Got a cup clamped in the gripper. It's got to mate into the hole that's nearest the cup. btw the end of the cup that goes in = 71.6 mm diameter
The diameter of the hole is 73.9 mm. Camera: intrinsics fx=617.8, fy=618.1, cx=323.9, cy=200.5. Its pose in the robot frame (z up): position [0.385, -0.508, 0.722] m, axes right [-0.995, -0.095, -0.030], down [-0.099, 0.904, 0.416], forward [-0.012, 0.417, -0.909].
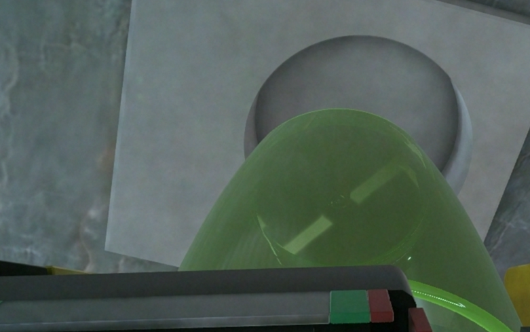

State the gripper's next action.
Tilt the cup's tail end 8.3 degrees nearer to the camera, pivoting on its leading end. Shift the cup 6.4 mm to the right and 11.6 mm nearer to the camera. Then guide it straight in.
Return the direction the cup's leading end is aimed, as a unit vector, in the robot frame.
[0.02, -0.14, -0.99]
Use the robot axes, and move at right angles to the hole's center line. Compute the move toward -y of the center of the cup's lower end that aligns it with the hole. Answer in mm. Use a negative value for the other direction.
+12.3
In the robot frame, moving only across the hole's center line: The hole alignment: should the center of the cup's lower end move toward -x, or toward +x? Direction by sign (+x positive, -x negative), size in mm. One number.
-4.9
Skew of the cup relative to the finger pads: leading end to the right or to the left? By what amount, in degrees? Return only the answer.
Right, 1.6 degrees
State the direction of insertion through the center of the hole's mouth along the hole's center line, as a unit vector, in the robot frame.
[0.00, 0.00, -1.00]
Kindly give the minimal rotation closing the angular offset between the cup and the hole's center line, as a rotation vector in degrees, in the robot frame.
[8, 1, 0]
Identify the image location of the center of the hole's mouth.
(357, 151)
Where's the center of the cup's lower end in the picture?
(338, 195)
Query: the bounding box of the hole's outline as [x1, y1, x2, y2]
[244, 35, 472, 251]
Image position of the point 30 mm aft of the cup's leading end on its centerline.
(337, 252)
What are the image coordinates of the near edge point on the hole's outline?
(356, 35)
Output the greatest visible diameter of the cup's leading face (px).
192 px
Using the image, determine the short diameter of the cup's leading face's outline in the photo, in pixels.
162 px
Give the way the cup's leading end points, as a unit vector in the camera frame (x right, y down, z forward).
[0.02, -0.54, 0.84]
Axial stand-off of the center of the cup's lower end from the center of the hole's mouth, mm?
8.4 mm
